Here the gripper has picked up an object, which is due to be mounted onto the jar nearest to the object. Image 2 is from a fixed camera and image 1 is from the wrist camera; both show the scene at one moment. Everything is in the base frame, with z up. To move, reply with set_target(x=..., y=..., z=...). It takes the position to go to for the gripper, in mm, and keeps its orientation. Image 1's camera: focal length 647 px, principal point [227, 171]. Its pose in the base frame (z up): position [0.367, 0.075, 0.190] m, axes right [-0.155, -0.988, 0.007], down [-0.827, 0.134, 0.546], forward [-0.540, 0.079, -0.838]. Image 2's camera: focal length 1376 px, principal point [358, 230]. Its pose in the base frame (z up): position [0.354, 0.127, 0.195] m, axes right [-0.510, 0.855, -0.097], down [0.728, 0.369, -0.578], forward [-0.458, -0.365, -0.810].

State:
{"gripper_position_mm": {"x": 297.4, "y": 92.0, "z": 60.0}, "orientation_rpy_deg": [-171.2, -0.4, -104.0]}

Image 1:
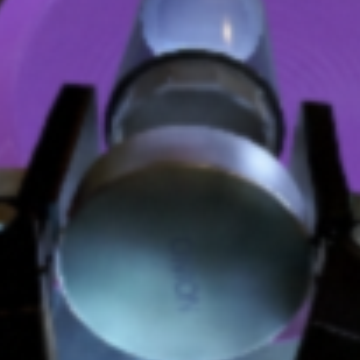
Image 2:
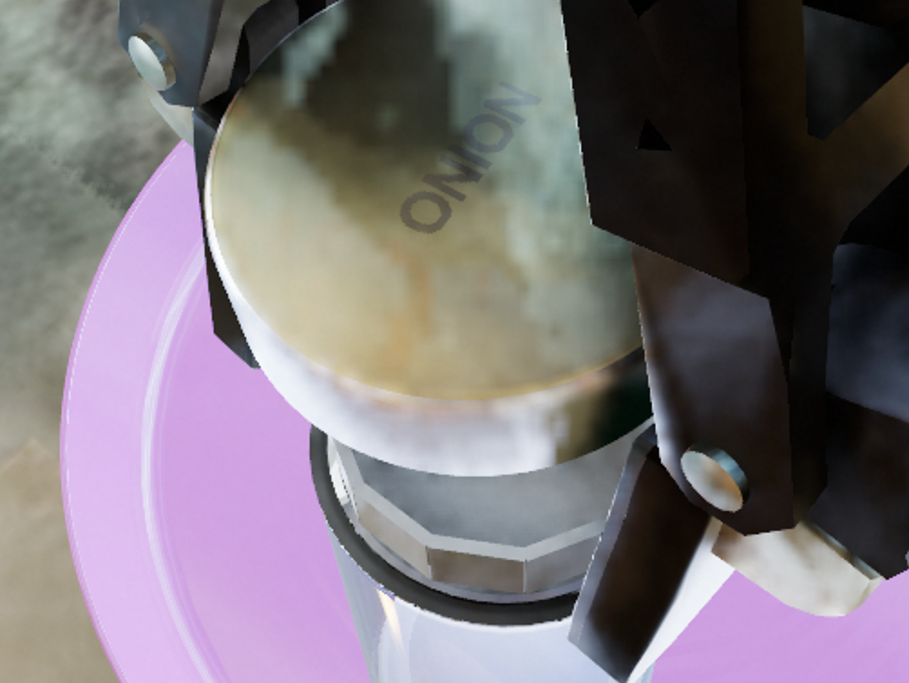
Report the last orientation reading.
[-171.2, -0.4, -104.0]
